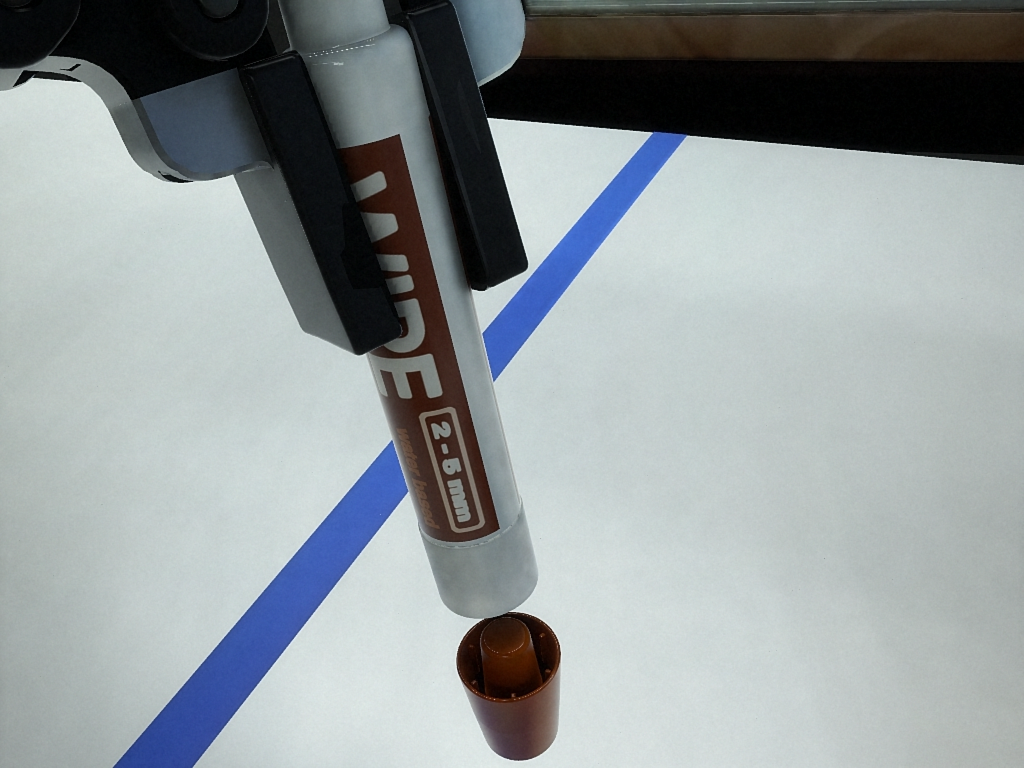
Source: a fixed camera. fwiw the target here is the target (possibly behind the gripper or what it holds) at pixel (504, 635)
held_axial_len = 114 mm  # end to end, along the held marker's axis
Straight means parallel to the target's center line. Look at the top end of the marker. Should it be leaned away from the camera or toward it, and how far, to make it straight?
Toward the camera, 7 degrees
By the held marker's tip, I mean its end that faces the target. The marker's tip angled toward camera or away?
toward
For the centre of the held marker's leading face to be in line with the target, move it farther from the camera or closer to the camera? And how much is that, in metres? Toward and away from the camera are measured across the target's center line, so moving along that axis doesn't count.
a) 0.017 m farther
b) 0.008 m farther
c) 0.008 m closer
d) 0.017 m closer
c
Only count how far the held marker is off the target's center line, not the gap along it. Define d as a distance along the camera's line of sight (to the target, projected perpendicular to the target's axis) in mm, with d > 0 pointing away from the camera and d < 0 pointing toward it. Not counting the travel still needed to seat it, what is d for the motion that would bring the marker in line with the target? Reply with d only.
-8
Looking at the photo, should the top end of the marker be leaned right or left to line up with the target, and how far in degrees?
Right, 3°
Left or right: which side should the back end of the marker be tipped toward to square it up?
Right
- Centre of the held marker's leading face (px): (489, 581)
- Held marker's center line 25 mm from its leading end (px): (458, 469)
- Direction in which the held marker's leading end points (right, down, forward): [0.19, 0.84, 0.51]
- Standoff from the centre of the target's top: 0.006 m
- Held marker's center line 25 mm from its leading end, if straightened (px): (469, 479)
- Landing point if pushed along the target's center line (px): (493, 602)
